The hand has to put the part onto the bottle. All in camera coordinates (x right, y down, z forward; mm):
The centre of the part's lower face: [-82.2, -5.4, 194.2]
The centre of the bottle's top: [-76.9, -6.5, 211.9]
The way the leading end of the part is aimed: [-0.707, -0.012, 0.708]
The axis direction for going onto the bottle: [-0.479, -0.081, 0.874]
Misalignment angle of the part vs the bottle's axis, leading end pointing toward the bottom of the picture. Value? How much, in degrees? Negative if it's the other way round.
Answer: 3
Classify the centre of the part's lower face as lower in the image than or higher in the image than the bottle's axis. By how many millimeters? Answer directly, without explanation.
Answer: Higher, 0.6 mm
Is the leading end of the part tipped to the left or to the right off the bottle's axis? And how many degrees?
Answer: Left, 16 degrees
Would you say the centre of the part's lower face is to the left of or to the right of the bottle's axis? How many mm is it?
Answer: Left, 13.2 mm
